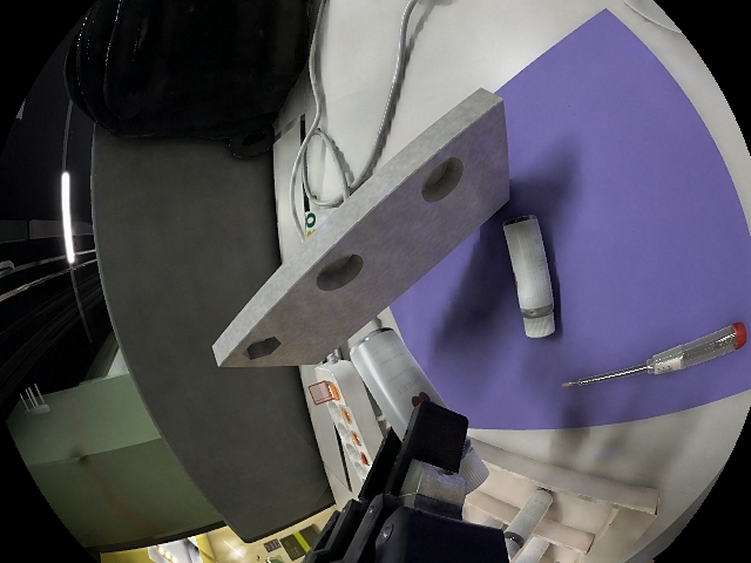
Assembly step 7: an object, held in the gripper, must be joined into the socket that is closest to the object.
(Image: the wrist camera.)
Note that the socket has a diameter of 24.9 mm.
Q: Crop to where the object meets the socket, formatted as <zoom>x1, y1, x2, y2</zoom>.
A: <zoom>240, 220, 510, 490</zoom>
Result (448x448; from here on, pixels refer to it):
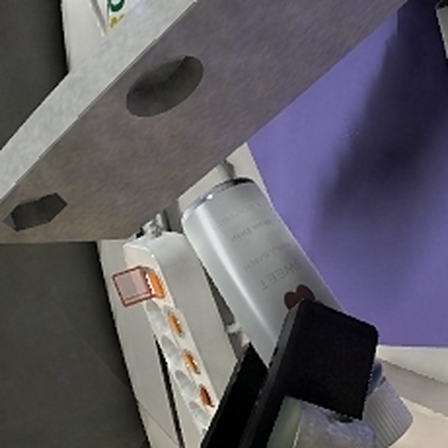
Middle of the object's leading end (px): (216, 201)
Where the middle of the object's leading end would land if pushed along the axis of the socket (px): (160, 113)
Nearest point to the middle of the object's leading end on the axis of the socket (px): (226, 180)
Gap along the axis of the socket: 33 mm

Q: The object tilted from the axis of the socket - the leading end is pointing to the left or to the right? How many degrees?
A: Right, 1 degree

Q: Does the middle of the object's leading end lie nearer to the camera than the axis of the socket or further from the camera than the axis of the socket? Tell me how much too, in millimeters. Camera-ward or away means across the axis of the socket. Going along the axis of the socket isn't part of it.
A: Further, 11 mm

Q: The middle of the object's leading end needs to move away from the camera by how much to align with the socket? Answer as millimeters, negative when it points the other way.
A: -11
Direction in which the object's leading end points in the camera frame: [-0.50, -0.70, 0.51]
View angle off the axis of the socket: 59 degrees
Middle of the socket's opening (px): (165, 87)
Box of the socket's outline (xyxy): [125, 55, 203, 117]

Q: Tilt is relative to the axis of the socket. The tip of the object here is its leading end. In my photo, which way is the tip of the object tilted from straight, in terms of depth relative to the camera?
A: Away from the camera

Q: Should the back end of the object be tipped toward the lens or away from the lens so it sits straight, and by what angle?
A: Away from the lens, 5°
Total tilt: 5 degrees
